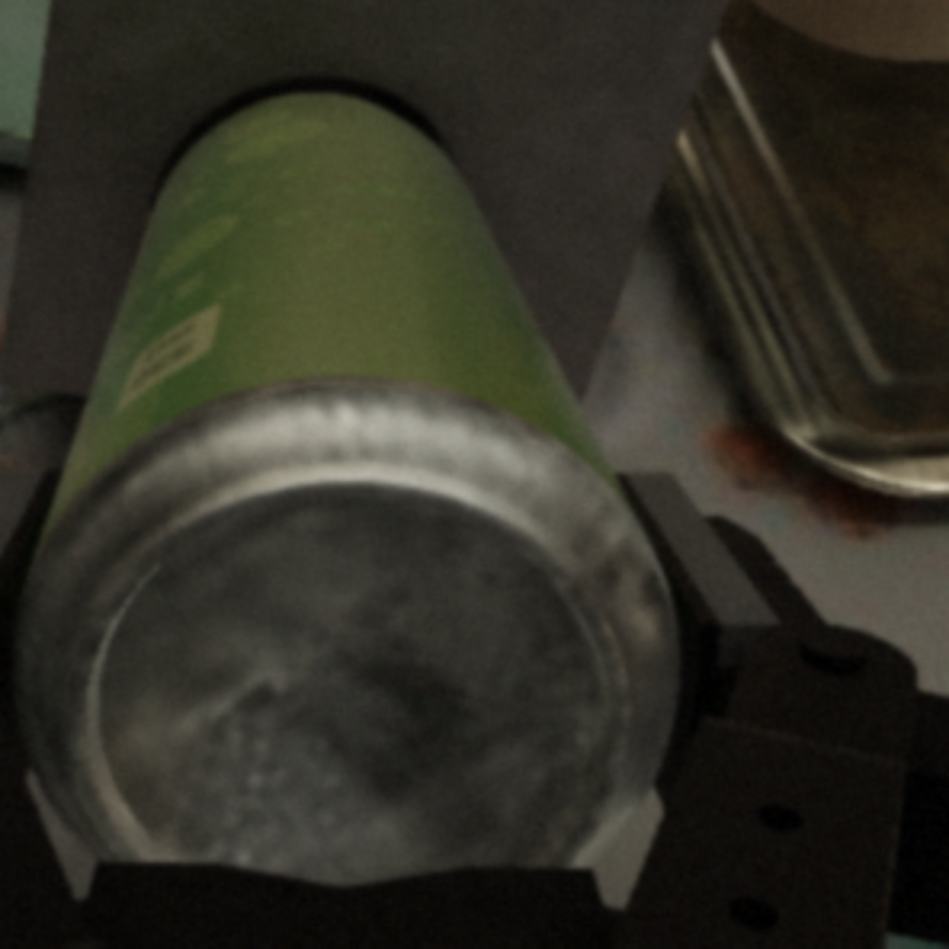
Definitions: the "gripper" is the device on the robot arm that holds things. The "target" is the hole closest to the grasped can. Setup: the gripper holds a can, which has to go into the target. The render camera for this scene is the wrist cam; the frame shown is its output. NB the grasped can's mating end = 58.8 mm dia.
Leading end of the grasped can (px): (313, 244)
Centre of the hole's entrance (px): (310, 232)
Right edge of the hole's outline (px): (467, 186)
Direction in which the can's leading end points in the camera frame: [0.02, -0.32, 0.95]
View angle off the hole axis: 26 degrees
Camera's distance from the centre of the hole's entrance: 25.4 cm
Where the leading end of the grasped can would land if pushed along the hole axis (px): (309, 231)
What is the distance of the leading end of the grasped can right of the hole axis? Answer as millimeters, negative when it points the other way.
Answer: -0.1
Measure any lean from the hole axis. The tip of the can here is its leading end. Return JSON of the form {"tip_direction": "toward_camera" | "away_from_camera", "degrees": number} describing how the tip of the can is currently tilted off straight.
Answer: {"tip_direction": "away_from_camera", "degrees": 11}
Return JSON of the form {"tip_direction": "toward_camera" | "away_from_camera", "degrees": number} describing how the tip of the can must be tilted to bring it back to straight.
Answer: {"tip_direction": "toward_camera", "degrees": 11}
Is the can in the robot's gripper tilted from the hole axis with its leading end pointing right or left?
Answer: Right
